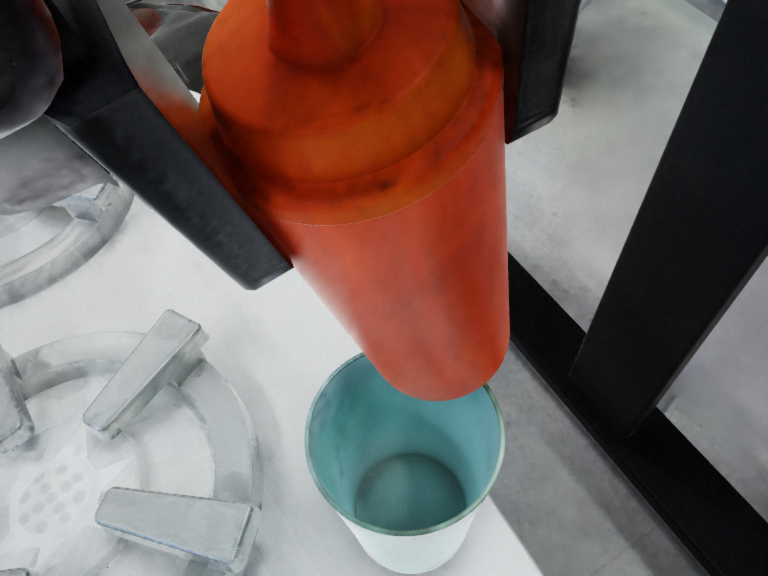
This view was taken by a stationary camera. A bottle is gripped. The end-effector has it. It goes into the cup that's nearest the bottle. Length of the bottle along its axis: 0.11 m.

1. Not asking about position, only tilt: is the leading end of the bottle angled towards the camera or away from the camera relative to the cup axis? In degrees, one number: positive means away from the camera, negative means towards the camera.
12.0
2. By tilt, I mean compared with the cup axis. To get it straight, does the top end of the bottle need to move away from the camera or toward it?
Away
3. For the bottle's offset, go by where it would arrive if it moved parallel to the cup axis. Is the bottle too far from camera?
Yes
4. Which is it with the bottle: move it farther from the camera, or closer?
Move it closer to the camera, 20.6 mm.
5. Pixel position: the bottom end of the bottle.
(437, 332)
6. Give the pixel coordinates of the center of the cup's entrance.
(403, 429)
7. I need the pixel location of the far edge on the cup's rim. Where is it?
(403, 346)
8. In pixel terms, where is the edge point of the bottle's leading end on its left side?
(369, 337)
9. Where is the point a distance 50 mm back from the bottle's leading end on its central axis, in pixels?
(399, 229)
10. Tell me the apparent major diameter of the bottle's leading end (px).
141 px
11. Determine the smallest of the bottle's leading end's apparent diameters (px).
131 px
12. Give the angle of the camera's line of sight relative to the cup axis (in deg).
22.8°
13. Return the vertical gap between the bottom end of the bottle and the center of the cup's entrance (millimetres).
9.5 mm
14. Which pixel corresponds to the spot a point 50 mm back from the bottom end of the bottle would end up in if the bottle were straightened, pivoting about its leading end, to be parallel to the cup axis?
(442, 178)
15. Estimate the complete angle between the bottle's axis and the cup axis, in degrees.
14.6°
